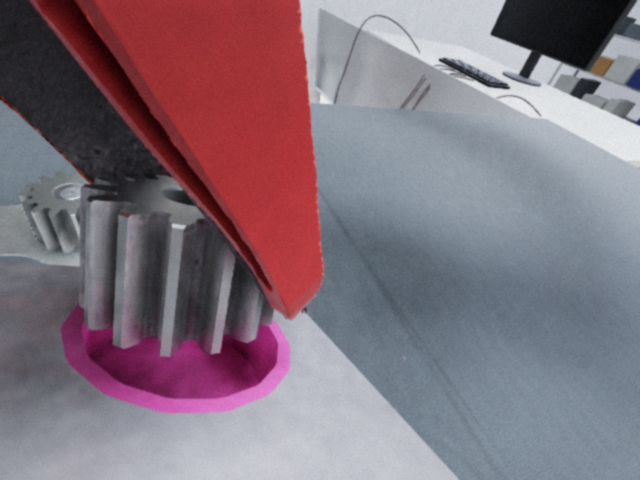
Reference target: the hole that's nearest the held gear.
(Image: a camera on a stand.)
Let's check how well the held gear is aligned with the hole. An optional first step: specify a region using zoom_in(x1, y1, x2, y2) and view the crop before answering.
zoom_in(0, 110, 370, 480)
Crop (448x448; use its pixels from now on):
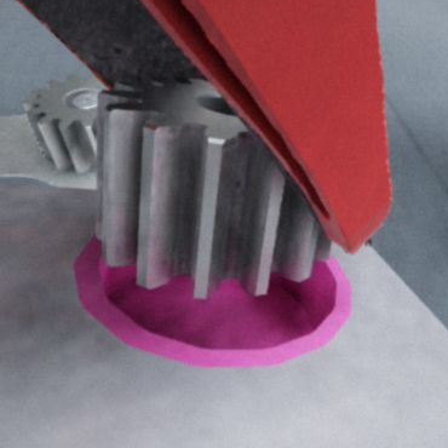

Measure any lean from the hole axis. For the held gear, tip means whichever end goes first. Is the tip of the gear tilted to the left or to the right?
The tip is tilted to the right.

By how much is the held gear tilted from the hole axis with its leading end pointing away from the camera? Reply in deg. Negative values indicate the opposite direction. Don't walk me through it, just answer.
1

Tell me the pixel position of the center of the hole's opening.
[232, 266]

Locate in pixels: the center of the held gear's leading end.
[227, 230]

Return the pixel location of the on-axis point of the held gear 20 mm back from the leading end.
[238, 135]

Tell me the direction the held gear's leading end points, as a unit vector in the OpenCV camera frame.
[-0.22, 0.93, 0.29]

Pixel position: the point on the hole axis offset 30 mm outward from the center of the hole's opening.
[272, 132]

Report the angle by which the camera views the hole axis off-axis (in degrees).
57°

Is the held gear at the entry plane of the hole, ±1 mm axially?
No

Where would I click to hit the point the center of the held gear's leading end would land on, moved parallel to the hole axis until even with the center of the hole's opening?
[217, 265]
